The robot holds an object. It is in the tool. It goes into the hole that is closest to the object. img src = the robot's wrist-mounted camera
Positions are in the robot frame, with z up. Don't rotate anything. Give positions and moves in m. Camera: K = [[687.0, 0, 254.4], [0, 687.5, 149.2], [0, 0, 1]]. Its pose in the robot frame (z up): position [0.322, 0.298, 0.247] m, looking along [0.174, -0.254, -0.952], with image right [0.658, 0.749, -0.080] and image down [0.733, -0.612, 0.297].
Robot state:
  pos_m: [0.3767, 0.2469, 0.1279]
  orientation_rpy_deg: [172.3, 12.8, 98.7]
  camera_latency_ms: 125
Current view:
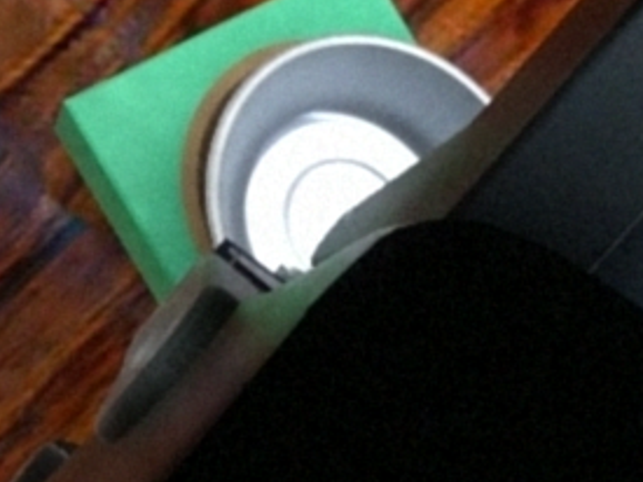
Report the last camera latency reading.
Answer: 125 ms
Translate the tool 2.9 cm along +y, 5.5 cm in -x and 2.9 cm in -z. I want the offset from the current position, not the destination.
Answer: [-0.0550, 0.0290, -0.0290]
